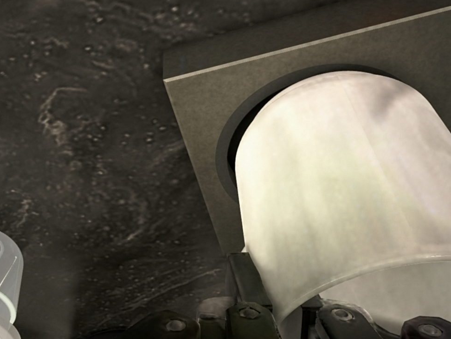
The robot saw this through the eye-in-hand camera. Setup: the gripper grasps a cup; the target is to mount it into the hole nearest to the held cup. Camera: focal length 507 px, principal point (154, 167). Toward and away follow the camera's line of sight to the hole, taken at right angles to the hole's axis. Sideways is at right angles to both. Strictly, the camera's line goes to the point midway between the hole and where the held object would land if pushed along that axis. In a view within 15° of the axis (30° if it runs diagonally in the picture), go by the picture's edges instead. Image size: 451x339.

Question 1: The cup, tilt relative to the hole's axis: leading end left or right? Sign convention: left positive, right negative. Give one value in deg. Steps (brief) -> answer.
Leading end at (327, 140)
50 mm back along its center line: (362, 235)
If it were straight, that would be at (362, 234)
The difference has a component of 0.1 px left
At about 3.18 px/mm, that's 0.1 / 3.18 = 0.0 mm
Its rear end leans asin(0.0 / 50) = 0° that way
Answer: 0

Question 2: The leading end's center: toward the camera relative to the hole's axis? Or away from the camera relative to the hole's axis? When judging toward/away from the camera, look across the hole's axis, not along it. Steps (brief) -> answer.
Leading end at (327, 140), hole at (317, 154)
Gap along the axis ≈ 3.0 mm
Pushed straight in, it lands at (325, 136)
Its miss has a component of 14.7 px toward the camera
Scale that way ≈ 1.79 px/mm
Offset = 14.7 / 1.79 = 8.2 mm
Answer: toward

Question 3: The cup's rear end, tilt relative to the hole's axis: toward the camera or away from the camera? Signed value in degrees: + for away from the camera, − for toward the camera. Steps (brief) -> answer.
If it were straight, the cup would be seen about 42° from end-on
It's seen about 42° from end-on
Its rear end leans 42 - 42 = 0°
Answer: 0

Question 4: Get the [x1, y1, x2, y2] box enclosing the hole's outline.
[226, 75, 414, 216]

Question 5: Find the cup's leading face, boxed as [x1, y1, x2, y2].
[244, 68, 413, 198]

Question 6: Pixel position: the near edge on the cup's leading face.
(304, 76)

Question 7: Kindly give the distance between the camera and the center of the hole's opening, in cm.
22.6 cm

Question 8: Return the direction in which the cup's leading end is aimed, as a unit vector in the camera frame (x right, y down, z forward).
[0.02, -0.67, 0.74]

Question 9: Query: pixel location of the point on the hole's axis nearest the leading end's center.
(319, 158)
